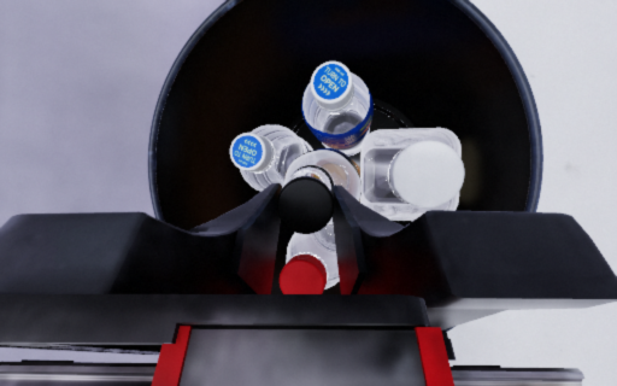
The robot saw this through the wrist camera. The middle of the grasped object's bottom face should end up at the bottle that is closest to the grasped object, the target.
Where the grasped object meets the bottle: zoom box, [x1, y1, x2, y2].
[260, 120, 390, 250]
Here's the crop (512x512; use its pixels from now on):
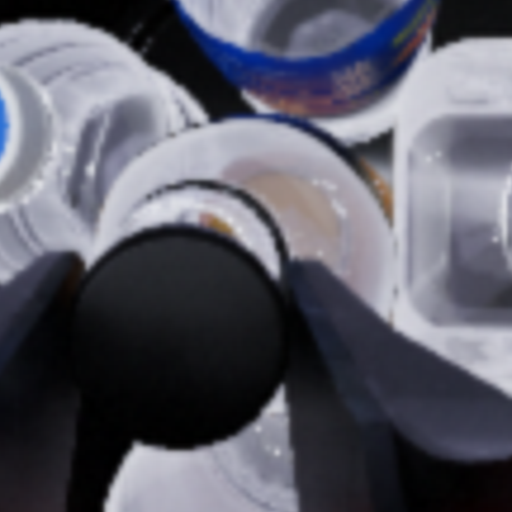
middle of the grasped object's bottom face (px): (179, 329)
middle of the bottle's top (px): (180, 276)
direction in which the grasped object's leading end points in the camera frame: [0.02, -0.10, 0.99]
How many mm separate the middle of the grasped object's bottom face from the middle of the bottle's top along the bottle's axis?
Unclear when looking along the axis: about 3 to 20 mm. A look from the side would help.
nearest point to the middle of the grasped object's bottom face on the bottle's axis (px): (157, 280)
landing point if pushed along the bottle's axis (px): (200, 320)
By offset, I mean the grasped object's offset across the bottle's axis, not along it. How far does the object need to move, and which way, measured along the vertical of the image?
7 mm toward the top
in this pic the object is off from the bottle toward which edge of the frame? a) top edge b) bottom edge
b
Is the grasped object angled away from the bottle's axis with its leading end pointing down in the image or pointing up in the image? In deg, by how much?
up, 2.2°
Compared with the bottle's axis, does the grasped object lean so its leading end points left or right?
left
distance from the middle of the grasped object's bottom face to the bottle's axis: 7 mm
